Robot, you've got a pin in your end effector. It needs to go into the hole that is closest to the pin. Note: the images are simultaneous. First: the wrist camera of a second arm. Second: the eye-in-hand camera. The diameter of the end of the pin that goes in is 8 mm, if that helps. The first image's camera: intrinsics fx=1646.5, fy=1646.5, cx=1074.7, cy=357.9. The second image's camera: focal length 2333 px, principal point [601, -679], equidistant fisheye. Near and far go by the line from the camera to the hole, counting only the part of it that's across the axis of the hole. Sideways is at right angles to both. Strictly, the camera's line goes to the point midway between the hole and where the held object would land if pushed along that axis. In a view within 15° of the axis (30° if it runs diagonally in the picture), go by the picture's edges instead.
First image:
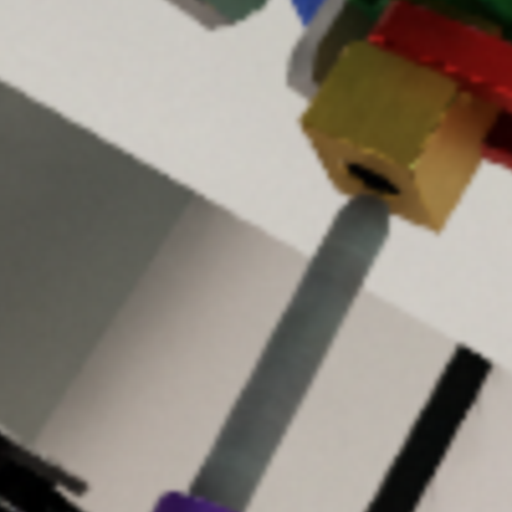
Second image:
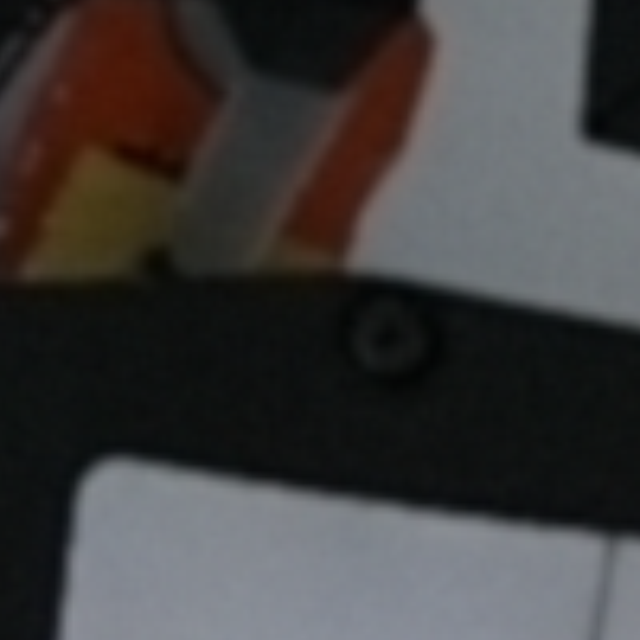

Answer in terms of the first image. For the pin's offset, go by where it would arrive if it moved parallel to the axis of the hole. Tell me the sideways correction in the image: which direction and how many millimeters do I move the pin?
Left, 1.9 mm
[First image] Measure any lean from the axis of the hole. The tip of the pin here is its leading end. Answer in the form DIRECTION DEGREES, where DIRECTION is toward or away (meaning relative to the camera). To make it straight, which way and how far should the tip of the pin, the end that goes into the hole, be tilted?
toward 2
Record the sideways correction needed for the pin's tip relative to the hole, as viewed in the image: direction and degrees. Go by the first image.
Right, 3°
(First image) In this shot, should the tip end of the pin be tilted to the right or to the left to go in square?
It should be tilted to the right.
